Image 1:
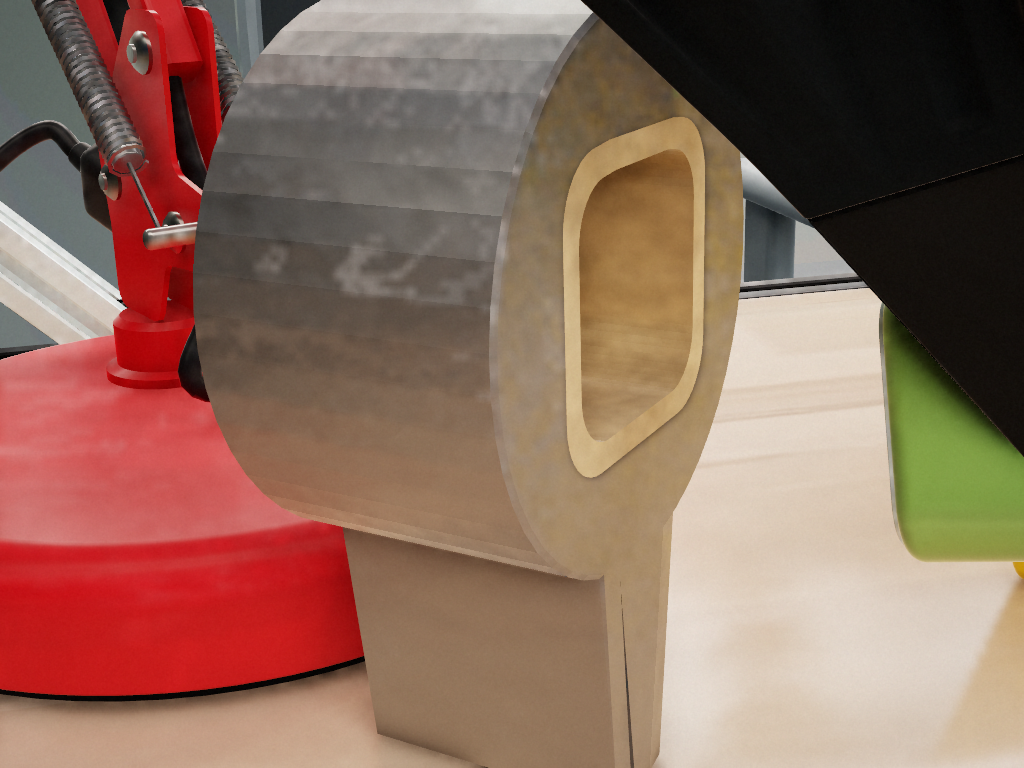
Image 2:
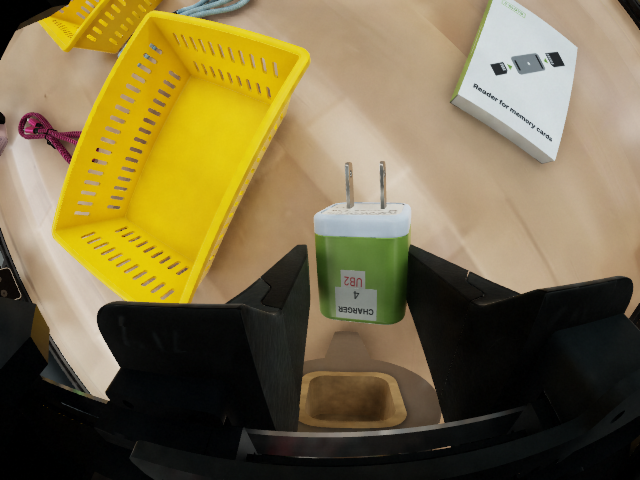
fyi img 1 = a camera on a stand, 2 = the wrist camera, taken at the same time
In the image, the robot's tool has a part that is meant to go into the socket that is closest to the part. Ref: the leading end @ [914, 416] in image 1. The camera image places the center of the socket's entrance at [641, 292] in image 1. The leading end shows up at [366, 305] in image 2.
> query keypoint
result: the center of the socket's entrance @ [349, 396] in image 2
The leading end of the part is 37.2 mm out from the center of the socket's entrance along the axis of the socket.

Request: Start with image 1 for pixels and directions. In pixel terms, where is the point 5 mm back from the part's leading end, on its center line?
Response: [958, 414]
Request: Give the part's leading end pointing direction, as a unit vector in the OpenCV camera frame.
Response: [-0.88, 0.07, 0.47]
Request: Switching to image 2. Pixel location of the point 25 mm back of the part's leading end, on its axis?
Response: [365, 245]
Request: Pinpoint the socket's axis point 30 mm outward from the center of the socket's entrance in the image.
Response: [354, 330]
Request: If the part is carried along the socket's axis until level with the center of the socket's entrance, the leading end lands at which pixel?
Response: [360, 384]
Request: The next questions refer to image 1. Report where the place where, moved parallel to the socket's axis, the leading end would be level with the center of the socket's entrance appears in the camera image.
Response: [625, 375]
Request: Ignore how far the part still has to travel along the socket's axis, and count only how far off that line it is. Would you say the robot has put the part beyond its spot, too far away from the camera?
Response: No
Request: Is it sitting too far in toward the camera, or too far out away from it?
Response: Too far in toward the camera
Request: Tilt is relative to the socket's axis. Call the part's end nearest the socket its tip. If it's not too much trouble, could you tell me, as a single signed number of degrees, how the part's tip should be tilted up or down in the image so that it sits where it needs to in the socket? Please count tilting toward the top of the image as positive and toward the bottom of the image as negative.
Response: +12°
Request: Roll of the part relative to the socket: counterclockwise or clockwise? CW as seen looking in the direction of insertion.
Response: clockwise
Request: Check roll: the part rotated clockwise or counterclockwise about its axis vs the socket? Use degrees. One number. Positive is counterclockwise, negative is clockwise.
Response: -16
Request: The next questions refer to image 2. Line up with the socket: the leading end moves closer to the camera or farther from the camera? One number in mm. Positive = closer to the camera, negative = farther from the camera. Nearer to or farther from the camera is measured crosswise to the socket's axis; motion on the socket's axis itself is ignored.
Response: 10.3
